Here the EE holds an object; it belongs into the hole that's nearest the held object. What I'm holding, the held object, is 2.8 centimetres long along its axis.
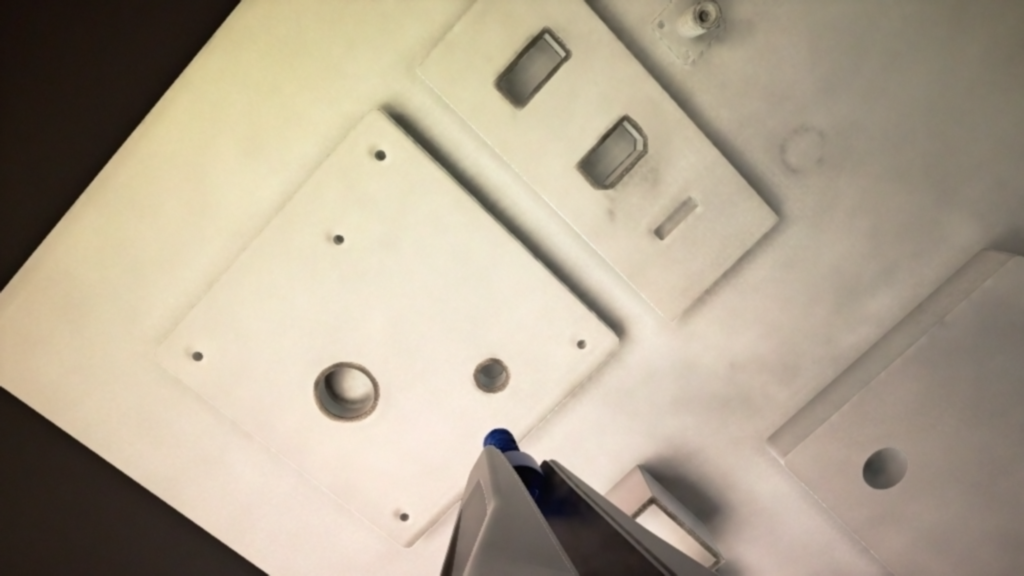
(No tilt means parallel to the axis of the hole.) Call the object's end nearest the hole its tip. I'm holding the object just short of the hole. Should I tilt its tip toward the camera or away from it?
Toward the camera.

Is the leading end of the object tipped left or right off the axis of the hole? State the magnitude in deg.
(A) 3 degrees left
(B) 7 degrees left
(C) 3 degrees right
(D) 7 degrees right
B

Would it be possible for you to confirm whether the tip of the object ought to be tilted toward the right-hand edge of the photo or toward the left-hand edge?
It ought to be tilted toward the right-hand edge.

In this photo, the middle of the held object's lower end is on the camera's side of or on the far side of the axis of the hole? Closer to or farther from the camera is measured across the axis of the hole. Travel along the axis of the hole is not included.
camera's side

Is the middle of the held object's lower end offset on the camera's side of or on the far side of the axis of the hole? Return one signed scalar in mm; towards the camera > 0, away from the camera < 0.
4.6

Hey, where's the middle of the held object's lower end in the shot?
(498, 442)

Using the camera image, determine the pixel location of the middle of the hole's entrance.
(492, 376)

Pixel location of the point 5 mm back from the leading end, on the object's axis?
(501, 450)

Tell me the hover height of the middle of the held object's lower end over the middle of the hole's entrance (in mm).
53.4 mm

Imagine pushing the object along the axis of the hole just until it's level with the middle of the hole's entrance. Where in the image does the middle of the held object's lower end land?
(491, 363)
